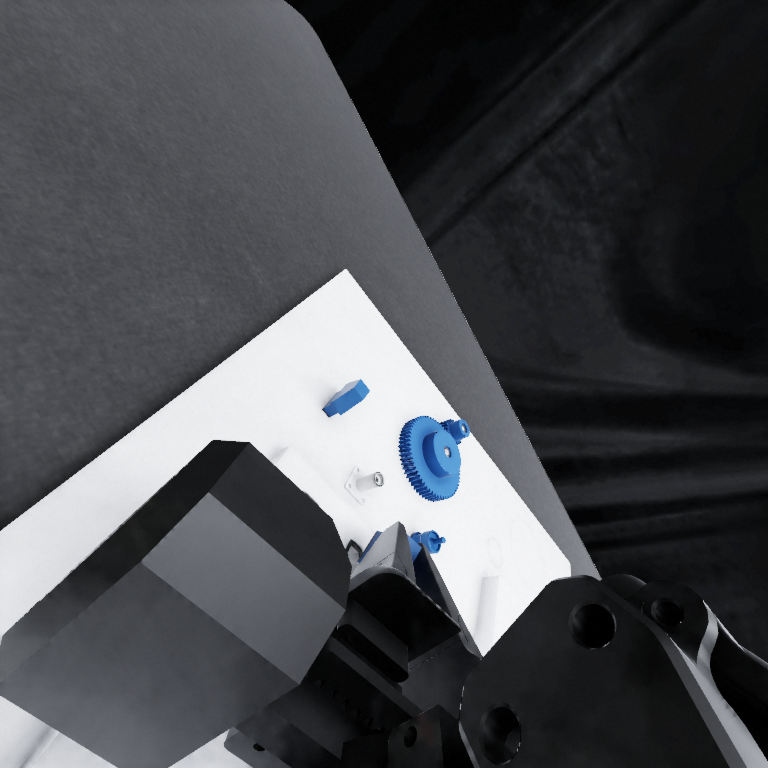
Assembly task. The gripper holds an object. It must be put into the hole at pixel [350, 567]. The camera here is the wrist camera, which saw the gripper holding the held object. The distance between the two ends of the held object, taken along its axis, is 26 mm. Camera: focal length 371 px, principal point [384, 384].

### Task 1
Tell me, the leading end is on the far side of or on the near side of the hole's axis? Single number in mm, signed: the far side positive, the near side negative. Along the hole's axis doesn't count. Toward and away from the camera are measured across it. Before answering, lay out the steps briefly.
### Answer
Leading end at [372, 551], hole at [350, 567]
Gap along the axis ≈ 7.9 mm
Pushed straight in, it lands at [361, 552]
Its miss has a component of 12.9 px to the far side
Scale that way ≈ 1.47 px/mm
Offset = 12.9 / 1.47 = 8.8 mm
Answer: 8.8
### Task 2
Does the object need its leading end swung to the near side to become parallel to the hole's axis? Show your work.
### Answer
Leading end at [372, 551]
10 mm back along its center line: [382, 554]
If it were straight, that would be at [387, 548]
The difference has a component of 4.3 px to the near side
At about 1.41 px/mm, that's 4.3 / 1.41 = 3.0 mm
Its tail end leans asin(3.0 / 10) = 17° that way, so its leading end points to the far side
Answer: Yes
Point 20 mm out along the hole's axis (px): [379, 563]
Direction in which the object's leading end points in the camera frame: [-0.50, 0.22, 0.84]
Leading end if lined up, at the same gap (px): [361, 565]
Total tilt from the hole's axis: 22°
